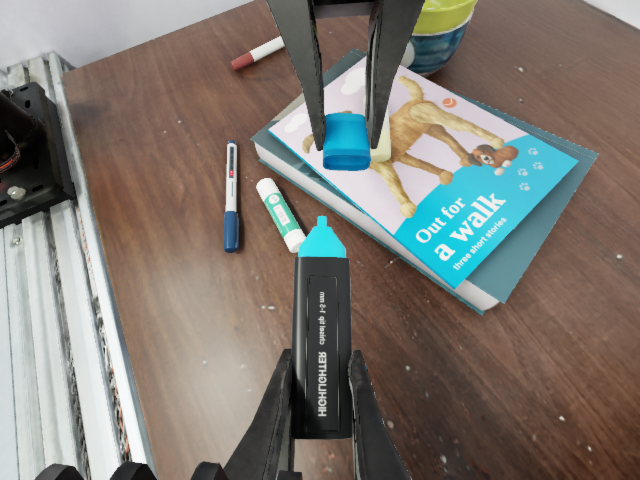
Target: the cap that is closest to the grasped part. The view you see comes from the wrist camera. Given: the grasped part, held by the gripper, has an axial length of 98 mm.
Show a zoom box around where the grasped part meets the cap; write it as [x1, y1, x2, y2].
[230, 120, 400, 290]
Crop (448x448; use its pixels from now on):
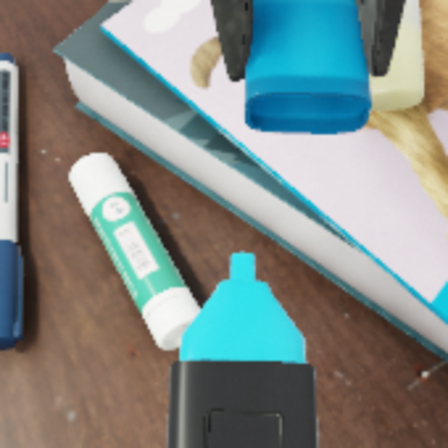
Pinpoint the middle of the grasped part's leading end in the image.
(242, 252)
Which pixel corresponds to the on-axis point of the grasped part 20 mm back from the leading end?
(242, 345)
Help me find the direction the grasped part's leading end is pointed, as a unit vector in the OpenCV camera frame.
[0.01, -0.92, 0.40]
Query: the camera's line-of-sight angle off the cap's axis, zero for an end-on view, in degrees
51
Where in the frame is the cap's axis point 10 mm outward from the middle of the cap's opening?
(309, 152)
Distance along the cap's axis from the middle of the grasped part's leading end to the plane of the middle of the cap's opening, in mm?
31 mm
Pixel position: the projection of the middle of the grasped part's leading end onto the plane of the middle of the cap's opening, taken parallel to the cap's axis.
(241, 125)
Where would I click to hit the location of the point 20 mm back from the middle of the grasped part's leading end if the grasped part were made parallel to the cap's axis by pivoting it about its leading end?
(243, 344)
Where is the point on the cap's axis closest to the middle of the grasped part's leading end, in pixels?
(314, 242)
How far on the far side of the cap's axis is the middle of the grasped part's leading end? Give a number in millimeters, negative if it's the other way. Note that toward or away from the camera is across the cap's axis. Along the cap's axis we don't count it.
3
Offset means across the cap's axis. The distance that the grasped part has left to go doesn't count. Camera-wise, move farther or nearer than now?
Nearer
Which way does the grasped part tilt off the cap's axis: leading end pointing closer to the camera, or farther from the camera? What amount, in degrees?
1° closer
